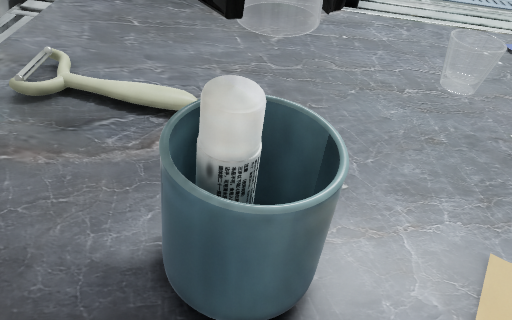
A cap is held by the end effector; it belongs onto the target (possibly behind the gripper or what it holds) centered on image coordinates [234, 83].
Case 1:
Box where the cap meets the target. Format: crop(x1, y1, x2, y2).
crop(160, 0, 330, 170)
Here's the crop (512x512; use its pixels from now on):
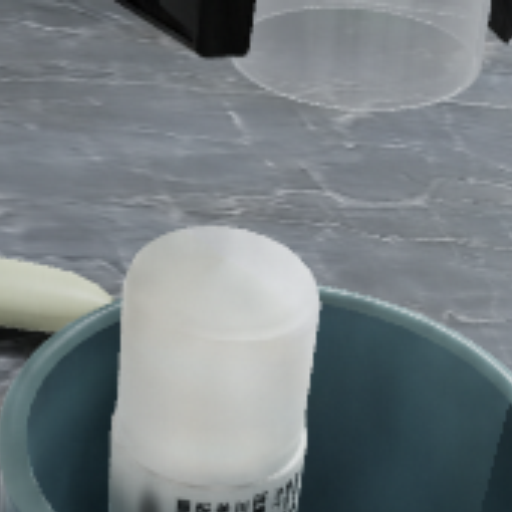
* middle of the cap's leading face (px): [354, 54]
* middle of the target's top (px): [223, 251]
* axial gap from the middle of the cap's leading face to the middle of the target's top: 27.0 mm
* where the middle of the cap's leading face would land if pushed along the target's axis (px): [320, 284]
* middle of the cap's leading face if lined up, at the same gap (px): [243, 23]
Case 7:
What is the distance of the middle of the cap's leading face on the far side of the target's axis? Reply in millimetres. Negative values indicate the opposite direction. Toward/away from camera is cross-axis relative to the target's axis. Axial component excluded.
-4.6
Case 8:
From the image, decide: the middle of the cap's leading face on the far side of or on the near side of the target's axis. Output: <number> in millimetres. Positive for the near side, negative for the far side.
+4.6
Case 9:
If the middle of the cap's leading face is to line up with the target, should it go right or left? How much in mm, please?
left, 11.6 mm
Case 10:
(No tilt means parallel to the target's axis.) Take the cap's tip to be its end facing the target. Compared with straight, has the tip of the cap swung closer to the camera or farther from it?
farther
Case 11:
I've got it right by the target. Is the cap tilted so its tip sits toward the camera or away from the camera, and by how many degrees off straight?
Tip away from the camera, 1.9°
